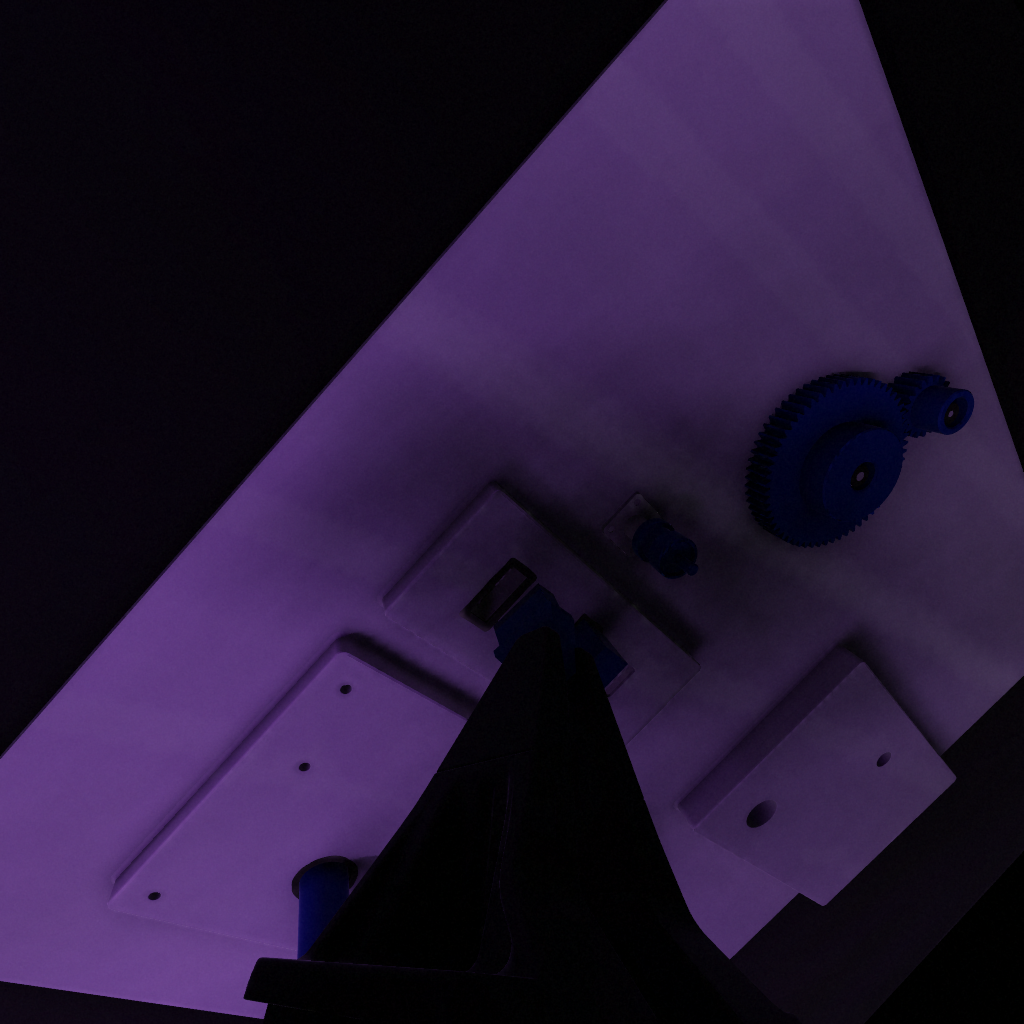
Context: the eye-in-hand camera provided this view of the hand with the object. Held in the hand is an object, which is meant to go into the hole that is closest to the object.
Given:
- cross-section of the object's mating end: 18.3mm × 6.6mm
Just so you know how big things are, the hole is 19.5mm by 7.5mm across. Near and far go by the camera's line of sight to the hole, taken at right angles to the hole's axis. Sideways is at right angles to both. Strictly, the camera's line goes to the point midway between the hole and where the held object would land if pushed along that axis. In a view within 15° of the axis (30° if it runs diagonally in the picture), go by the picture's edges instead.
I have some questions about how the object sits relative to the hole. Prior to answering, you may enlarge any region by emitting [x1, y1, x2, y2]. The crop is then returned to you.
[450, 510, 630, 690]
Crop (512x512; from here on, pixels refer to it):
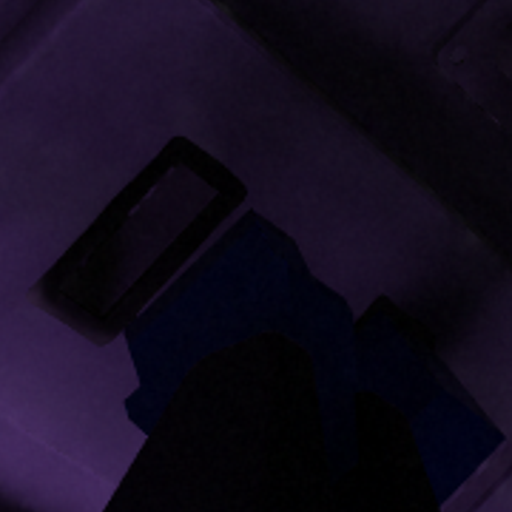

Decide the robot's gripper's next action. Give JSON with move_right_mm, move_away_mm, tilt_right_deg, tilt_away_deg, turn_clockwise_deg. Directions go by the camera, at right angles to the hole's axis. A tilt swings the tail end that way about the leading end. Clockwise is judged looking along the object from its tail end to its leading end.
{"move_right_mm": -3.7, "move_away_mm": 2.3, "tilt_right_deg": 7, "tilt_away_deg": -5, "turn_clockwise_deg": 2}

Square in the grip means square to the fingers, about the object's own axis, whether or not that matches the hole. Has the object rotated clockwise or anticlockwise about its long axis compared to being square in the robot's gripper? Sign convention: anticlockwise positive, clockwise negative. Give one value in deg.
-1
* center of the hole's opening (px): (140, 242)
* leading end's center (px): (207, 285)
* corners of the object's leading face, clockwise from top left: (121, 331), (250, 207), (294, 238), (166, 358)
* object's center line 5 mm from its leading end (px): (221, 318)
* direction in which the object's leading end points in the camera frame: [-0.24, -0.48, 0.84]
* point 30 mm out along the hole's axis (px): (235, 406)
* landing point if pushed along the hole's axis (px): (160, 208)
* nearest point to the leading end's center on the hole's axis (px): (185, 321)
